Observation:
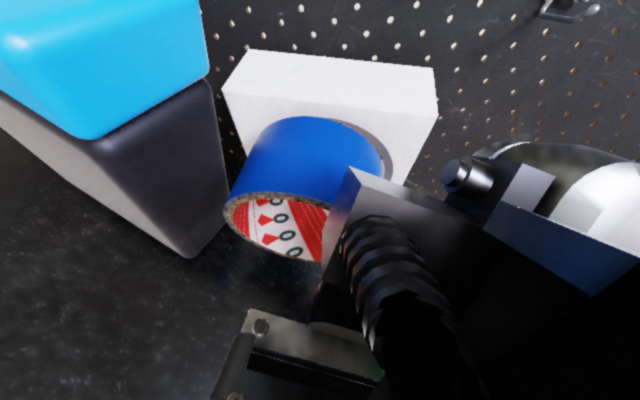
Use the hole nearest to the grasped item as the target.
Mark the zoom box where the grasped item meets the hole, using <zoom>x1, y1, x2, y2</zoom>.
<zoom>210, 40, 490, 320</zoom>
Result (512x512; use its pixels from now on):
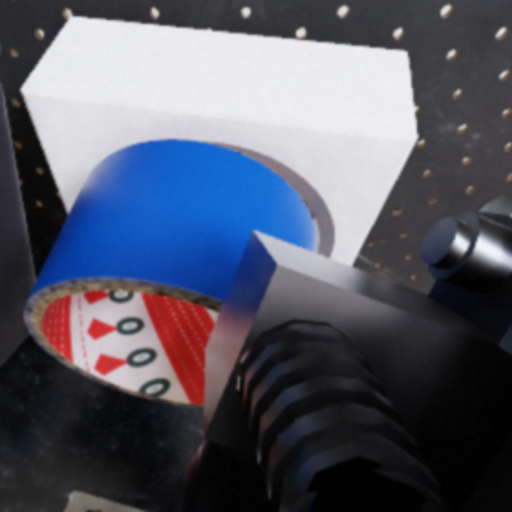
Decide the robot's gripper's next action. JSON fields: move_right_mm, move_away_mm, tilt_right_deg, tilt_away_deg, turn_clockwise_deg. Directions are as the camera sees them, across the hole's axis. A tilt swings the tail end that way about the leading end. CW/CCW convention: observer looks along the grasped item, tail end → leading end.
{"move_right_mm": 7.1, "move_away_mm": 19.1, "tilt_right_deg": 0, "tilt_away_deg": 1, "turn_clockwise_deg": 0}
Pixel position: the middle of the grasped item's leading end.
(195, 237)
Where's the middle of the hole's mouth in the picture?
(214, 238)
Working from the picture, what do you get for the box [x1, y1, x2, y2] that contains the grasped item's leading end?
[80, 138, 315, 301]
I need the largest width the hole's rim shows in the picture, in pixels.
207 px
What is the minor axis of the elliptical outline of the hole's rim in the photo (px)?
133 px
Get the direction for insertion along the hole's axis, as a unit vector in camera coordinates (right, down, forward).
[0.19, -0.83, 0.52]
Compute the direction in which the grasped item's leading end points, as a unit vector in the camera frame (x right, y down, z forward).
[0.19, -0.83, 0.53]
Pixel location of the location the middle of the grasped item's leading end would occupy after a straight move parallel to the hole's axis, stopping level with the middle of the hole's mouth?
(204, 202)
